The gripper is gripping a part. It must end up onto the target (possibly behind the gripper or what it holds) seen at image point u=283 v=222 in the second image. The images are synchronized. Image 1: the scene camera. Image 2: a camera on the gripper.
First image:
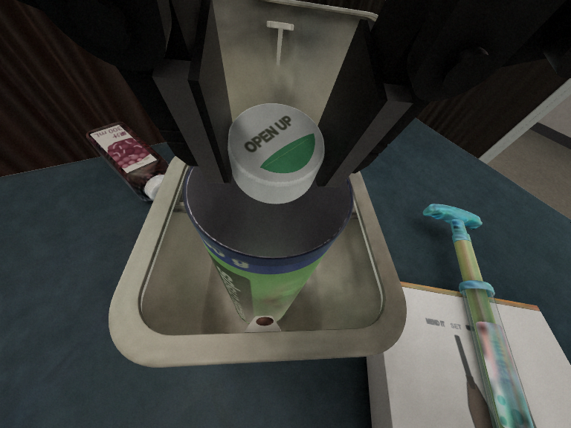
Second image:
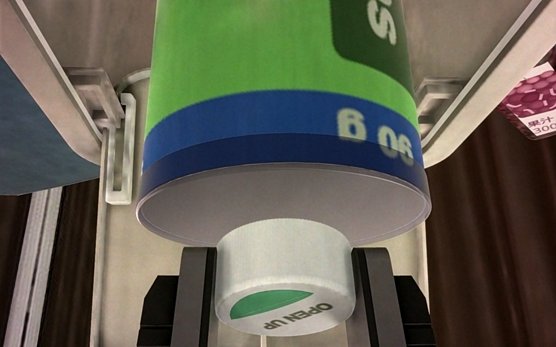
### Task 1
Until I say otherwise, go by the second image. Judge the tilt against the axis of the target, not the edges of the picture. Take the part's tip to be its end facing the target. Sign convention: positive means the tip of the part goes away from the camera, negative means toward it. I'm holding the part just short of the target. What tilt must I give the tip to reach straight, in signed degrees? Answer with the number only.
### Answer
-16
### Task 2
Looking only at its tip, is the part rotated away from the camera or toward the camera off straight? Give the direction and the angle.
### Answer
Away from the camera, 16°
